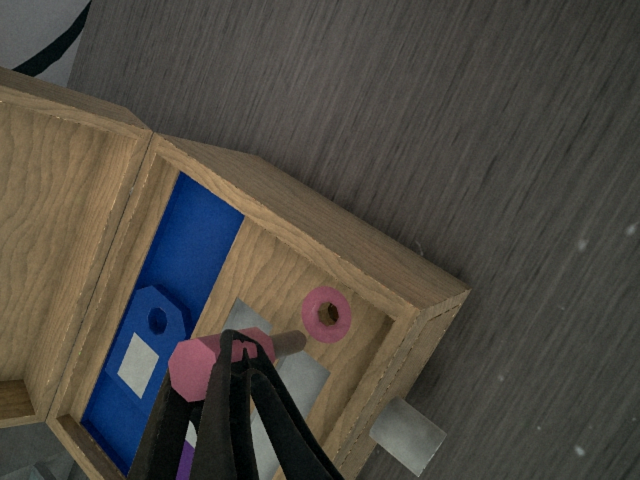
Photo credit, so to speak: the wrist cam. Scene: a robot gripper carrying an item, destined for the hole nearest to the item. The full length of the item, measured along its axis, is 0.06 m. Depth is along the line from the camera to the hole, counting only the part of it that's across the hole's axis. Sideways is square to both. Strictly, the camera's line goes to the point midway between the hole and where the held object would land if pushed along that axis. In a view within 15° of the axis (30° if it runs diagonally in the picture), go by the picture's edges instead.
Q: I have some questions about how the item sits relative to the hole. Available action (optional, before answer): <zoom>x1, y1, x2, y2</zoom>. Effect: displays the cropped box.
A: <zoom>230, 270, 360, 400</zoom>
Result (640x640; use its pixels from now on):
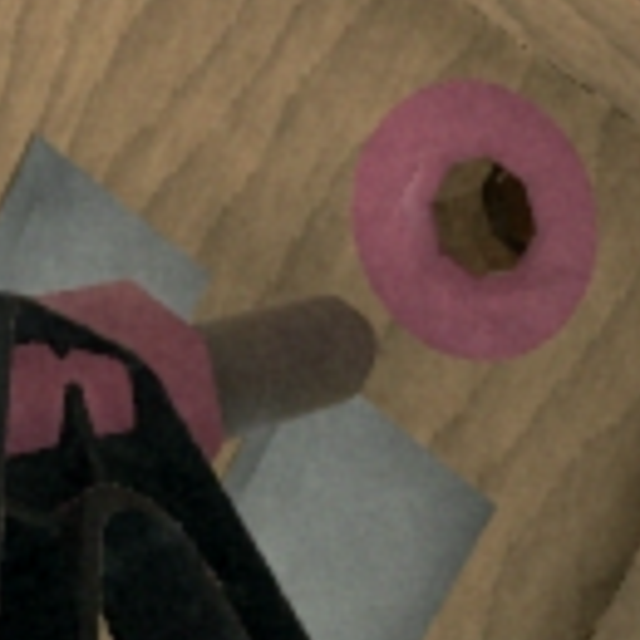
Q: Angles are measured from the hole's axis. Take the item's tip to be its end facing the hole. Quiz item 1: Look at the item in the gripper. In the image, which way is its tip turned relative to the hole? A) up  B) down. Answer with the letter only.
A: B
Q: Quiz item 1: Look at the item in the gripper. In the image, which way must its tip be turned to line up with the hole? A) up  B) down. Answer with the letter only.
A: A
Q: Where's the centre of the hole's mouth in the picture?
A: (471, 220)
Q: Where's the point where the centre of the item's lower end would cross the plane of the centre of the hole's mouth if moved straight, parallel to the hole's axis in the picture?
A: (446, 307)
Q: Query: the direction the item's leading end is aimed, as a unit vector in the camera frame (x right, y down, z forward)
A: [0.41, 0.06, 0.91]
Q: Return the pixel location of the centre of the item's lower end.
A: (348, 343)
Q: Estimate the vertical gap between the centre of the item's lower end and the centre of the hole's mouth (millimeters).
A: 14.7 mm
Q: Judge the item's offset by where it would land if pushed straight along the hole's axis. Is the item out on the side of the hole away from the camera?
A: Yes
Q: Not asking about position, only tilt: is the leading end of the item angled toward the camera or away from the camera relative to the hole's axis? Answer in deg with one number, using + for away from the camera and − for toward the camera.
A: 6
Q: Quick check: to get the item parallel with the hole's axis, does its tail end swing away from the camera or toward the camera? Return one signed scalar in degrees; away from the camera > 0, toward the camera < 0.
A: 6
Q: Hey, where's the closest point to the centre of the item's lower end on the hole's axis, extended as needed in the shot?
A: (374, 249)
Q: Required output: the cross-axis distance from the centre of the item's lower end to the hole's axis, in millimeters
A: 7.4 mm
